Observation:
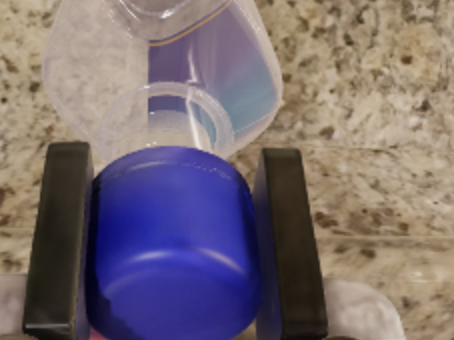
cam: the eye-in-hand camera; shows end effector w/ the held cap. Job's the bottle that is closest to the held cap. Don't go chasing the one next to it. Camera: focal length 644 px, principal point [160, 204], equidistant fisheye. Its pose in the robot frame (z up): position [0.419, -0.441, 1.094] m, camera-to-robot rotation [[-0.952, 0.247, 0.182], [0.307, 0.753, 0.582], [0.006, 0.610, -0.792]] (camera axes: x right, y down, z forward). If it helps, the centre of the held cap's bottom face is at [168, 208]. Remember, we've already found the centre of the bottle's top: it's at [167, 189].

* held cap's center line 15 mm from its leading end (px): [170, 273]
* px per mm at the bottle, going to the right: 4.6
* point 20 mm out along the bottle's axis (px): [168, 249]
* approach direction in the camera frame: [-0.01, -0.61, 0.79]
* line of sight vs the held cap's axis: 46.1°
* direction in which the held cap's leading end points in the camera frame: [-0.01, -0.72, 0.70]
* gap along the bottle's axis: 21.6 mm
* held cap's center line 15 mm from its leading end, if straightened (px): [170, 264]
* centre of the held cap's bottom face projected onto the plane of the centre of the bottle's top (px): [166, 145]
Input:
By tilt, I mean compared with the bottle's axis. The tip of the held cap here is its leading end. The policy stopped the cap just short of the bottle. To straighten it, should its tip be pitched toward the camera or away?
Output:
Its tip should be pitched away from the camera.
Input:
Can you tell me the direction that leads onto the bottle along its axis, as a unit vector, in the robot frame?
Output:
[0.00, 0.00, -1.00]
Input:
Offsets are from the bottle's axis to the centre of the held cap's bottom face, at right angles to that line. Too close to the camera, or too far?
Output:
Too close.
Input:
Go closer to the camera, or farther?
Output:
Farther.
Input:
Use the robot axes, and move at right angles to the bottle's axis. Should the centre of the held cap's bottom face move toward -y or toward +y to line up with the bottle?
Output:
+y
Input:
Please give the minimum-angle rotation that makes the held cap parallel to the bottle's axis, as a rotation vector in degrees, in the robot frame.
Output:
[8, -2, 0]
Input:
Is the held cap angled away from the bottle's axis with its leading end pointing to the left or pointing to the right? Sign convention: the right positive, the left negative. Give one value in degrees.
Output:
-0.1
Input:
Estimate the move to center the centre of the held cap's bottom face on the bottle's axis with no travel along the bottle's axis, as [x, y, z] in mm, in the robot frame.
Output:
[3.4, 11.0, 0.0]
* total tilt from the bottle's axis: 8.1°
